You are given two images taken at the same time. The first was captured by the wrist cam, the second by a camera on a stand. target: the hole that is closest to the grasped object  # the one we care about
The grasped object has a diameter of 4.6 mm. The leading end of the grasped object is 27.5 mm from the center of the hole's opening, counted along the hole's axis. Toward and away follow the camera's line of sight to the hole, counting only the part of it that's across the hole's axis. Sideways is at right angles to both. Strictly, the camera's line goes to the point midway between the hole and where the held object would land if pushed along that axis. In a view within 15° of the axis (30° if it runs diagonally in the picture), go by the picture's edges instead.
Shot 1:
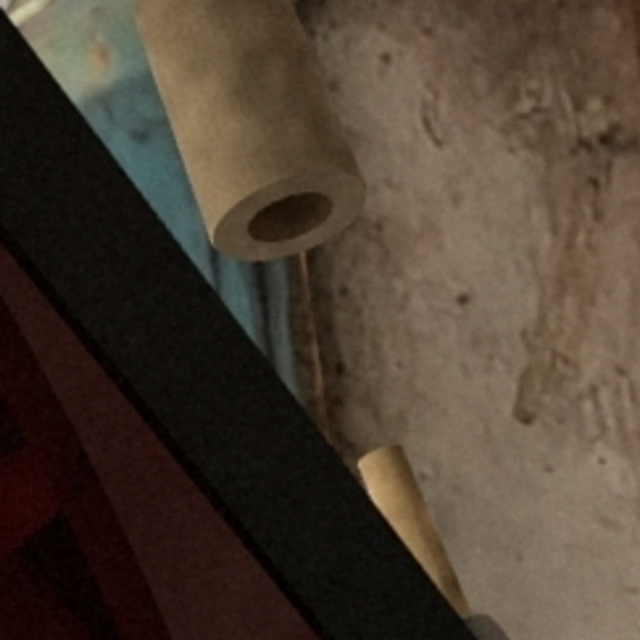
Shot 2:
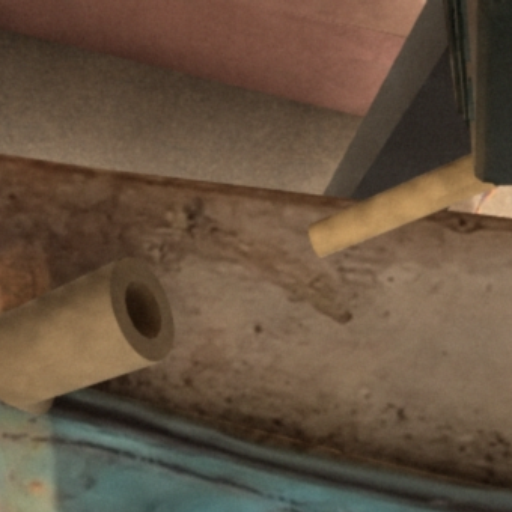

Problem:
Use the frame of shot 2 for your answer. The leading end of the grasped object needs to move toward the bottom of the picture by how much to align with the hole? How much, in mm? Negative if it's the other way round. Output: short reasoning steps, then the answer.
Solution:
Leading end at (315, 240), hole at (143, 309)
Gap along the axis ≈ 27.5 mm
Pushed straight in, it lands at (143, 309)
Its miss has a component of 0.2 px toward the top of the picture
Scale that way ≈ 6.48 px/mm
Offset = 0.2 / 6.48 = 0.0 mm
So: 0.0
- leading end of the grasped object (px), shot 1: (380, 455)
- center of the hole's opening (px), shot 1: (290, 217)
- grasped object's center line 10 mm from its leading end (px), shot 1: (419, 551)
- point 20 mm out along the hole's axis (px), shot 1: (354, 387)
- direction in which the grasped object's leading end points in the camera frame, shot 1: [-0.37, -0.82, 0.43]
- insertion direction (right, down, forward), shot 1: [-0.35, -0.83, 0.43]
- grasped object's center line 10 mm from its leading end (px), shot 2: (397, 206)
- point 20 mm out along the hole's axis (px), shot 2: (262, 262)
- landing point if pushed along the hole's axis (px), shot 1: (291, 217)
